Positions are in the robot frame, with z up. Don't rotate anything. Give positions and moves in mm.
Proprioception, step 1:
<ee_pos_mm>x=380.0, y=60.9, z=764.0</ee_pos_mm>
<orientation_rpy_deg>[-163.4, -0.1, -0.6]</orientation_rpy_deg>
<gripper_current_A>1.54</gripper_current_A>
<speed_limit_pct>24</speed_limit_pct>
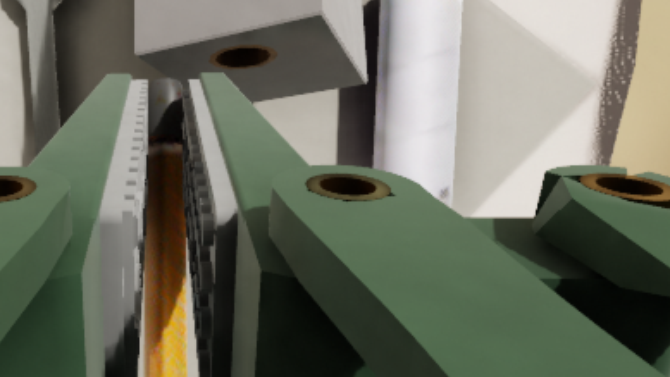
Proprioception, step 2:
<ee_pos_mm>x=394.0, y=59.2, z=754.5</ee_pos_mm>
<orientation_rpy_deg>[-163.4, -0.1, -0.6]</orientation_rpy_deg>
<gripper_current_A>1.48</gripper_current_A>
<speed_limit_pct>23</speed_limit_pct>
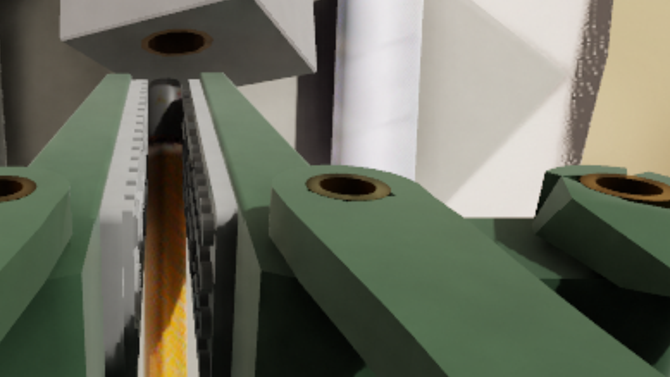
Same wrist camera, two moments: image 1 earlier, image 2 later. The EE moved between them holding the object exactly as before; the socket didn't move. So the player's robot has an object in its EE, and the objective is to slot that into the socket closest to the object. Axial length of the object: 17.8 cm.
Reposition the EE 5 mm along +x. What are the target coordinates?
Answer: x=399.0, y=59.2, z=754.5

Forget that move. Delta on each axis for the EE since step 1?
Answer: x=14.0, y=-1.7, z=-9.5

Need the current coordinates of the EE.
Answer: x=394.0, y=59.2, z=754.5
